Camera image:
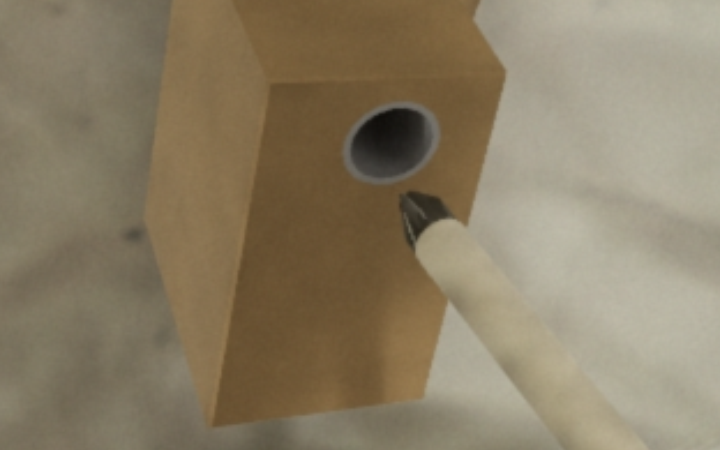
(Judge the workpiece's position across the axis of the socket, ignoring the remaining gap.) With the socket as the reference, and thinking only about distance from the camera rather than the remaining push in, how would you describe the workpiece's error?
Closer to the camera than the target
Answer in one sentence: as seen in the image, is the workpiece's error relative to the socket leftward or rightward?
Its error is leftward.
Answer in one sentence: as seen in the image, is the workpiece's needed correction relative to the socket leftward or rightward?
Its needed correction is rightward.
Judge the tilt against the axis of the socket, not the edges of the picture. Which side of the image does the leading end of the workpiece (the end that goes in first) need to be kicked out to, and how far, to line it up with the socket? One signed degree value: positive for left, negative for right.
-8°
